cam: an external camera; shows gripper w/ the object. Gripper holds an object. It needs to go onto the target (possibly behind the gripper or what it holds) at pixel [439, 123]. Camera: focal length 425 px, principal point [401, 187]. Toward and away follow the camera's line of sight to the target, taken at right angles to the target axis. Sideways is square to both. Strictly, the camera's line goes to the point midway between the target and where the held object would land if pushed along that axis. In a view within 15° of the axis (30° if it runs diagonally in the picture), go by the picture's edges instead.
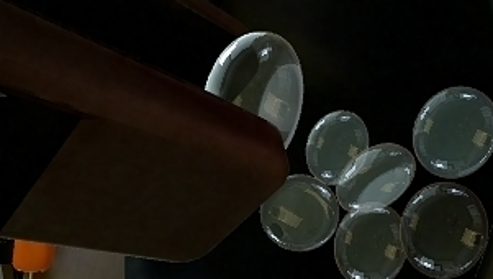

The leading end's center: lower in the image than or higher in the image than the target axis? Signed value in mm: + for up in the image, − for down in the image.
-10
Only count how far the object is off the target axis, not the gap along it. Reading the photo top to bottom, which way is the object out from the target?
Toward the bottom
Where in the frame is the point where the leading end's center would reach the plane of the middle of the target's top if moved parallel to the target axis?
[412, 165]
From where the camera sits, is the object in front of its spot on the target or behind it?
behind
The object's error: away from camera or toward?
Away from the camera.
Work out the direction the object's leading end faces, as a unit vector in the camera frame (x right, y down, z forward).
[0.73, 0.14, 0.67]
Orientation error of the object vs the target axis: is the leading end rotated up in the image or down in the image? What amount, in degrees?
up, 7°
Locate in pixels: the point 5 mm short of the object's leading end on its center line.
[241, 101]
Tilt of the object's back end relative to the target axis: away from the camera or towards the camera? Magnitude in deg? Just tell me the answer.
away, 8°
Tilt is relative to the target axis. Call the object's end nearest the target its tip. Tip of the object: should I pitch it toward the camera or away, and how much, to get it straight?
Away, 8°
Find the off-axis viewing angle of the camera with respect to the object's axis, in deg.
66°
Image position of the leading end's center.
[277, 110]
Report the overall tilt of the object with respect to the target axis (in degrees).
10°
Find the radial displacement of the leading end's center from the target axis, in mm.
10 mm
